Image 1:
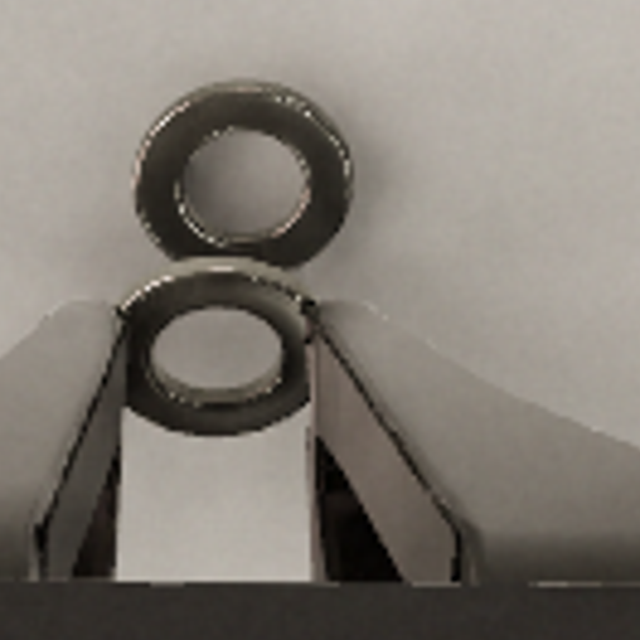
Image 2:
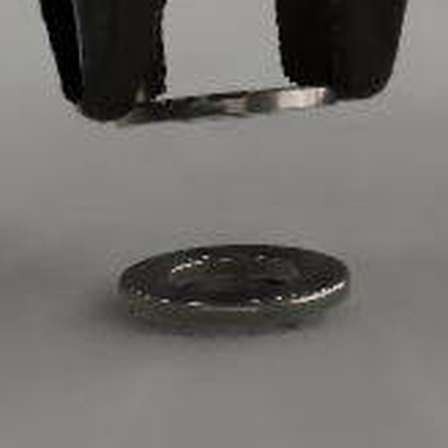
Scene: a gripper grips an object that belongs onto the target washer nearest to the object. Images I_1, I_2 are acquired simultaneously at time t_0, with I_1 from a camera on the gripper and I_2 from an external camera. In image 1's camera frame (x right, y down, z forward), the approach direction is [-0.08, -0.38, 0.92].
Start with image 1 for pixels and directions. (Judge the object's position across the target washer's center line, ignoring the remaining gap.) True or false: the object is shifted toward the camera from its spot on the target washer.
False
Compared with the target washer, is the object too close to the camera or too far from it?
Too far
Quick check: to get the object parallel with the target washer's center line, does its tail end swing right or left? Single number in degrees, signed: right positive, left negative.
1
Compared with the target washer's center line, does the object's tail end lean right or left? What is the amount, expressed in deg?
1° left
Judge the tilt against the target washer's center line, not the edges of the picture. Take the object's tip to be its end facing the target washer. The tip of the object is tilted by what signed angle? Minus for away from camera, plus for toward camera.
+12°
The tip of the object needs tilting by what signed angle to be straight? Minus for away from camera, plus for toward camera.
-12°
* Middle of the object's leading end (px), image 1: (217, 342)
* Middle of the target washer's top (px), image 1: (243, 188)
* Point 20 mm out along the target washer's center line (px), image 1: (250, 308)
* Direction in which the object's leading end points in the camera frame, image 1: [-0.06, -0.56, 0.82]
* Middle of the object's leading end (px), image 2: (224, 118)
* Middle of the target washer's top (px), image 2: (232, 270)
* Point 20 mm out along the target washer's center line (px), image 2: (222, 36)
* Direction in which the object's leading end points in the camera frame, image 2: [0.10, 0.99, 0.01]
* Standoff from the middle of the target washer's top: 11.5 mm
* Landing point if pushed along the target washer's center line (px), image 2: (230, 245)
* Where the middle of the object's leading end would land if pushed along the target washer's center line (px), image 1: (215, 272)
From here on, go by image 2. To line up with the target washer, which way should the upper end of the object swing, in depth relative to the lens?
Toward the lens
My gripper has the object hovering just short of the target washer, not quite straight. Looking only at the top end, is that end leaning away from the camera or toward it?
Away from the camera.
